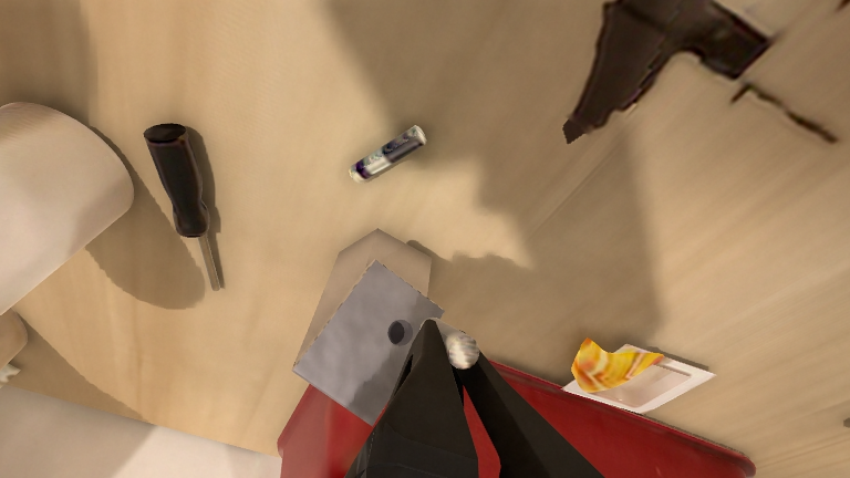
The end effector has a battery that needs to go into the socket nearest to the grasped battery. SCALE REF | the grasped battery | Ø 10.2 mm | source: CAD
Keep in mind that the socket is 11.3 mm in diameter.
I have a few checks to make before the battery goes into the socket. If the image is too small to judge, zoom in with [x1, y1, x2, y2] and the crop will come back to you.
[340, 270, 470, 400]
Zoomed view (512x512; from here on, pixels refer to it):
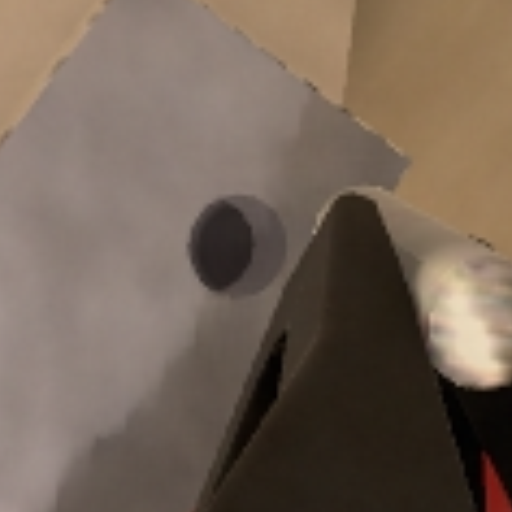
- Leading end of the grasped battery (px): (358,232)
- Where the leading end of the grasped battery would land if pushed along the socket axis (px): (321,232)
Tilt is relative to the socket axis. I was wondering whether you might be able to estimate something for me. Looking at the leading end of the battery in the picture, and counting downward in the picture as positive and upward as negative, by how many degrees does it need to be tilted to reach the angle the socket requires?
+9°
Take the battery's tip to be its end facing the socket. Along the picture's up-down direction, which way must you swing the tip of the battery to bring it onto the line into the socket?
Downward
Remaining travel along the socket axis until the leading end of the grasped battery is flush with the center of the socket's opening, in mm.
Hard to tell when looking along the axis: probably 7 to 25 mm. A side view would settle it.
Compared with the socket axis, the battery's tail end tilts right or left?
Left
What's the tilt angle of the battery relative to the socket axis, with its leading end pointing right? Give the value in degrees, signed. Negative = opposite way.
+4
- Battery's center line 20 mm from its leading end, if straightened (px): (422,232)
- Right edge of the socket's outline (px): (287,245)
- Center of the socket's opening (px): (238,245)
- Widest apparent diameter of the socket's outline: 105 px
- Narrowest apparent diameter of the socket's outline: 97 px
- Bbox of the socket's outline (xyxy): [189, 194, 286, 297]
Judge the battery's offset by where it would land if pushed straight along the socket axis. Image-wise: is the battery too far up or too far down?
Too far up
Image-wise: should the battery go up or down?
Down
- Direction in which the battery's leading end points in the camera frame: [-0.21, 0.07, 0.98]
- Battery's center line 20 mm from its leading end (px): (407,267)
